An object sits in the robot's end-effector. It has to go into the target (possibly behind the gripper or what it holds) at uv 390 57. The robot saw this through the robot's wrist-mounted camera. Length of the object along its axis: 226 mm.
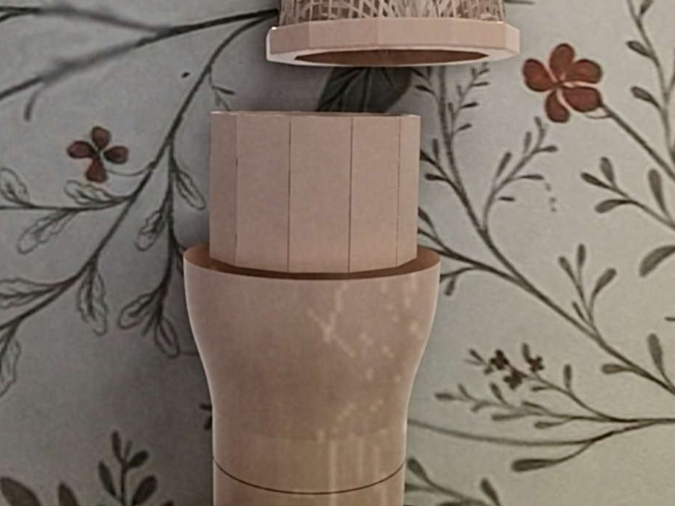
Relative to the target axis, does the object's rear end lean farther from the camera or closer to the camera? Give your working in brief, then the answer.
If it were straight, the object would be seen about 89° from end-on
It's seen about 91° from end-on
Its rear end leans 91 - 89 = 2° farther from the camera, so its leading end points closer to the camera
Answer: farther
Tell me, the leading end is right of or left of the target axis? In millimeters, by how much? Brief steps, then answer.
Leading end at x=314, y=113, target at x=390, y=57
Gap along the axis ≈ 11.7 mm
Pushed straight in, it lands at x=314, y=46
Its miss has a component of 75.7 px left
Scale that way ≈ 5.29 px/mm
Offset = 75.7 / 5.29 = 14.3 mm
Answer: left, 14.3 mm
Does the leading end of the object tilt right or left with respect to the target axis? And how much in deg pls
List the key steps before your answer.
Leading end at x=314, y=113
50 mm back along its center line: x=310, y=390
If it were straight, that would be at x=315, y=393
The difference has a component of 6.3 px left
At about 5.56 px/mm, that's 6.3 / 5.56 = 1.1 mm
Its rear end leans asin(1.1 / 50) = 1° that way, so its leading end points right
Answer: right, 1°
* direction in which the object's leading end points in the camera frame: [0.02, -1.00, -0.09]
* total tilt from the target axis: 2°
